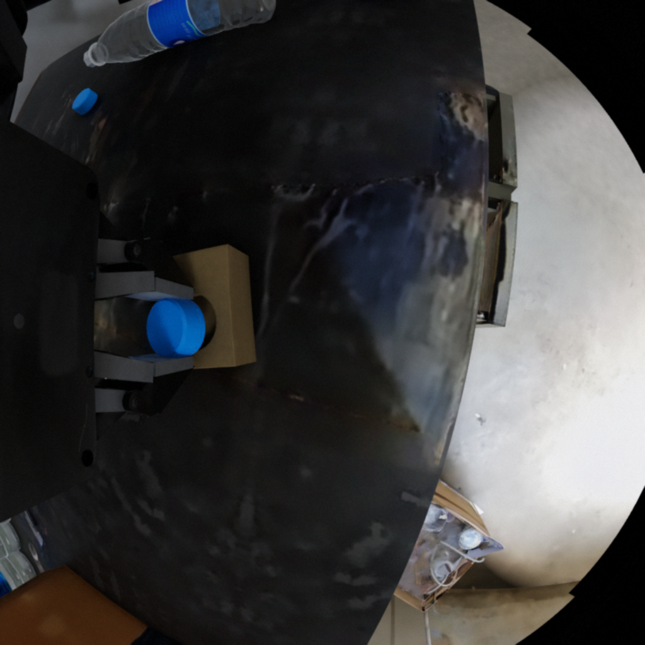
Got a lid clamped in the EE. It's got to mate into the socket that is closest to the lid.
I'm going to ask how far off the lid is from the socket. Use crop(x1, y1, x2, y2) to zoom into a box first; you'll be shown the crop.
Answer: crop(110, 270, 240, 400)
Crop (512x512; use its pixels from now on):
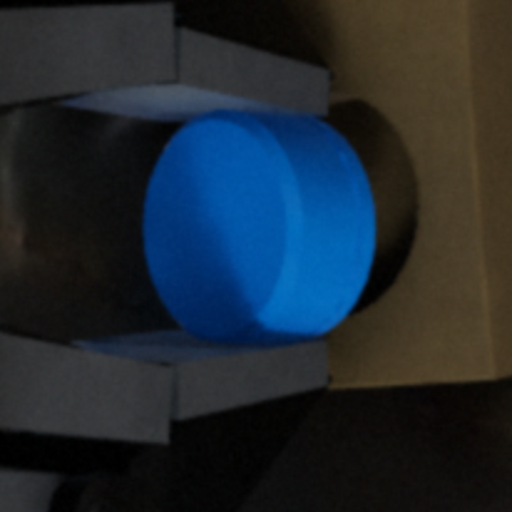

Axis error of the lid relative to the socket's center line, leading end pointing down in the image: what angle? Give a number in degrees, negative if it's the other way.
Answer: -2

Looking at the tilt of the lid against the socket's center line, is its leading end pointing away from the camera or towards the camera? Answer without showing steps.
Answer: towards
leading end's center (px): (292, 227)
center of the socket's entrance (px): (320, 205)
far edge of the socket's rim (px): (231, 202)
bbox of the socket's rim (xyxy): [232, 92, 418, 319]
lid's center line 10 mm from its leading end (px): (241, 227)
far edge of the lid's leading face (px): (217, 223)
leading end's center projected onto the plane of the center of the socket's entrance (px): (320, 227)
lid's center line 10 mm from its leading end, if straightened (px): (249, 226)
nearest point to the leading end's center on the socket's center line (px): (293, 204)
